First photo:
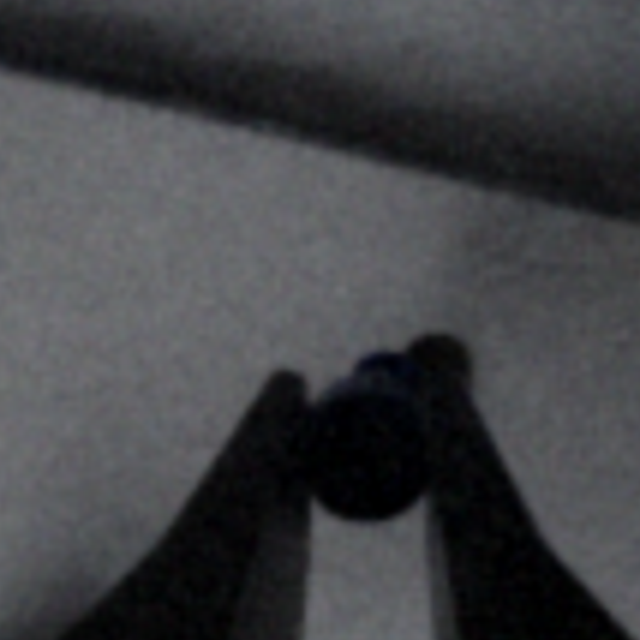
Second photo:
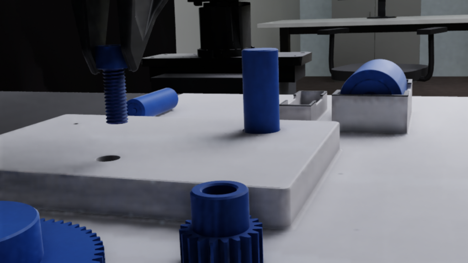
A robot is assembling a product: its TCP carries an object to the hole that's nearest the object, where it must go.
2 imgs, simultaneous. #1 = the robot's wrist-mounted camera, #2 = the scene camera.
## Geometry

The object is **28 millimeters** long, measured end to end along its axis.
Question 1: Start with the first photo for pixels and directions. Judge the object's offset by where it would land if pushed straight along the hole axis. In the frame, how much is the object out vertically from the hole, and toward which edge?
1.4 mm, toward the top edge
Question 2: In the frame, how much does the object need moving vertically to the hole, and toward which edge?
1.4 mm, toward the bottom edge
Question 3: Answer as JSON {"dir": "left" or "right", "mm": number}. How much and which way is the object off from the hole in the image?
{"dir": "left", "mm": 5.2}
